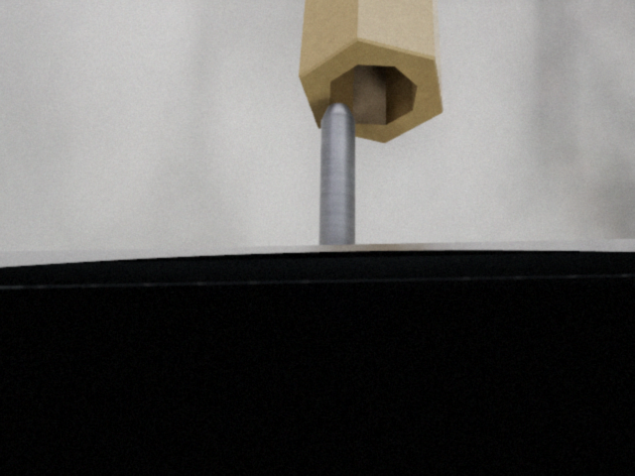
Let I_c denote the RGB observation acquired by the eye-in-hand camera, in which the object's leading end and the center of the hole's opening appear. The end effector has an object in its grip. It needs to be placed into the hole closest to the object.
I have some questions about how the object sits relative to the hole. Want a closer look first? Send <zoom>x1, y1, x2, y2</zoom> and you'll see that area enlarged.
<zoom>170, 0, 480, 310</zoom>
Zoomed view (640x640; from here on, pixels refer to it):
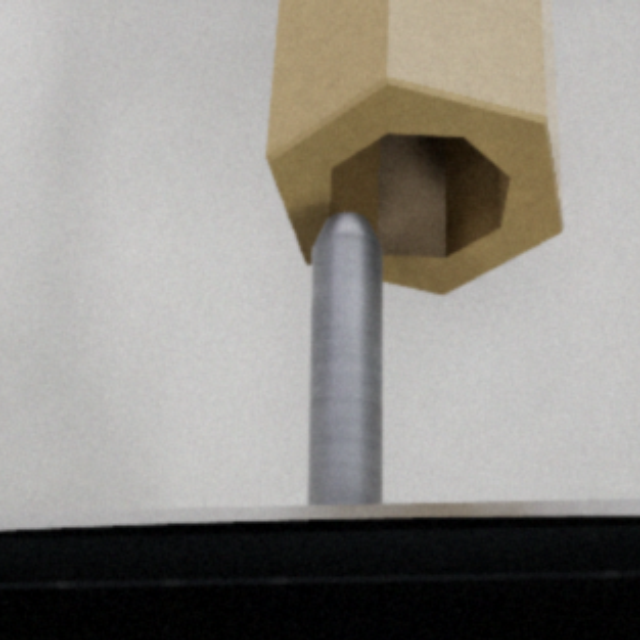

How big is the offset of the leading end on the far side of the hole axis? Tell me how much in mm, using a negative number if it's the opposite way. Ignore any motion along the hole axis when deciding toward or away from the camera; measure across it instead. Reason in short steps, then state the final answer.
Leading end at (347, 221), hole at (417, 198)
Gap along the axis ≈ 2.7 mm
Pushed straight in, it lands at (348, 197)
Its miss has a component of 0.1 px away from the camera
Scale that way ≈ 7.99 px/mm
Offset = 0.1 / 7.99 = 0.0 mm
Final answer: 0.0

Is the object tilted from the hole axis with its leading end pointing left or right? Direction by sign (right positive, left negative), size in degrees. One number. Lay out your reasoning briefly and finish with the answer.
Leading end at (347, 221)
20 mm back along its center line: (345, 437)
If it were straight, that would be at (338, 414)
The difference has a component of 6.6 px right
At about 12.55 px/mm, that's 6.6 / 12.55 = 0.5 mm
Its tail end leans asin(0.5 / 20) = 1° that way, so its leading end points left
Final answer: -1

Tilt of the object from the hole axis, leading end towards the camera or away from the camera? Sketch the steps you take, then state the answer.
If it were straight, the object would be seen about 48° from end-on
It's seen about 59° from end-on
Its tail end leans 59 - 48 = 11° away from the camera, so its leading end points towards the camera
Final answer: Towards

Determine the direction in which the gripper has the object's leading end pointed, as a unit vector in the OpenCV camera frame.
[0.02, -0.94, 0.35]

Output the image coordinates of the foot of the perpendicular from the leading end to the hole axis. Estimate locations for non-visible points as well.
(417, 222)
